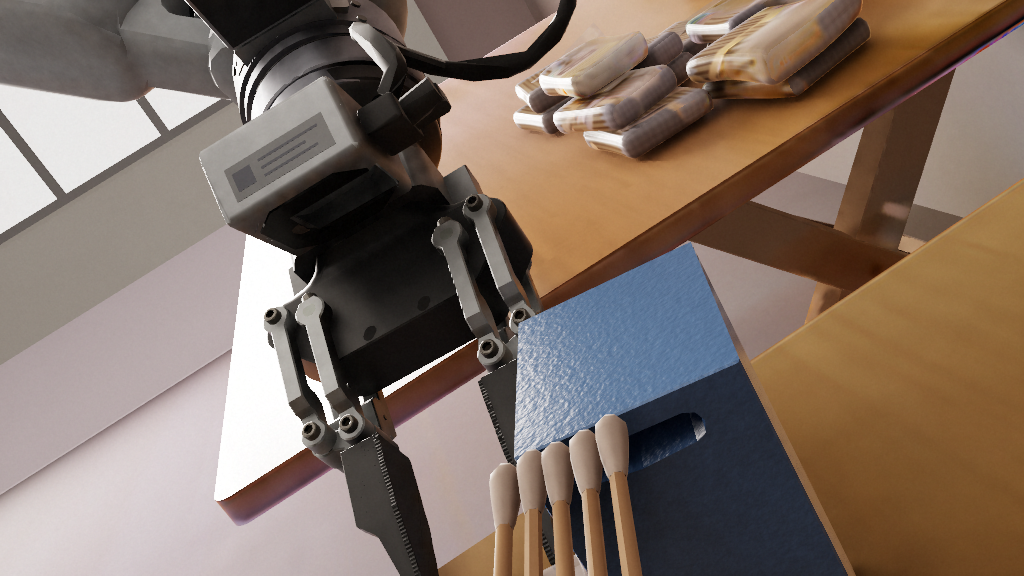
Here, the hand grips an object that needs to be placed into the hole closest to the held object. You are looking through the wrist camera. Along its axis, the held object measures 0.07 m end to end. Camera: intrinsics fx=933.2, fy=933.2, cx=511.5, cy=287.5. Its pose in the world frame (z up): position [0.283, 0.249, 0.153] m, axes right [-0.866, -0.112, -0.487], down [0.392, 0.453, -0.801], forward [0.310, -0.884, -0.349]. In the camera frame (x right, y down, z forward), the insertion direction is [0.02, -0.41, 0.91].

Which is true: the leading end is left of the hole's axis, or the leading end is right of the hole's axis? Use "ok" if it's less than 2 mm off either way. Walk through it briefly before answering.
Leading end at [559, 444], hole at [637, 452]
Gap along the axis ≈ 3.1 mm
Pushed straight in, it lands at [559, 432]
Its miss has a component of 75.0 px left
Scale that way ≈ 6.87 px/mm
Offset = 75.0 / 6.87 = 10.9 mm
So: Left
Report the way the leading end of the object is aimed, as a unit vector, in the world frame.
[0.11, -0.99, 0.00]
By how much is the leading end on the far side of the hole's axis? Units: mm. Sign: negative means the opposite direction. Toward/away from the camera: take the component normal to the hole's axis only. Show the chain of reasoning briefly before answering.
Leading end at [559, 444], hole at [637, 452]
Gap along the axis ≈ 3.1 mm
Pushed straight in, it lands at [559, 432]
Its miss has a component of 27.2 px toward the camera
Scale that way ≈ 5.78 px/mm
Offset = 27.2 / 5.78 = 4.7 mm
So: -4.7
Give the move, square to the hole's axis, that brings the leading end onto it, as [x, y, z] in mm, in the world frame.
[-8.4, -0.9, -8.4]
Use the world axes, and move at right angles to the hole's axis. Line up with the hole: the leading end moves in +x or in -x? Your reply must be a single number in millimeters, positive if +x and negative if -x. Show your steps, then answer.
Move right ≈ 10.9 mm, along [-0.92, -0.10, -0.37]
Move away from the camera ≈ 4.7 mm, along [0.37, 0.04, -0.93]
x: 10.9 × -0.92 + 4.7 × 0.37 = -8.3 mm
So: -8.3
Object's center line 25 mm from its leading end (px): [566, 563]
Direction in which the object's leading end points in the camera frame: [0.02, -0.41, 0.91]
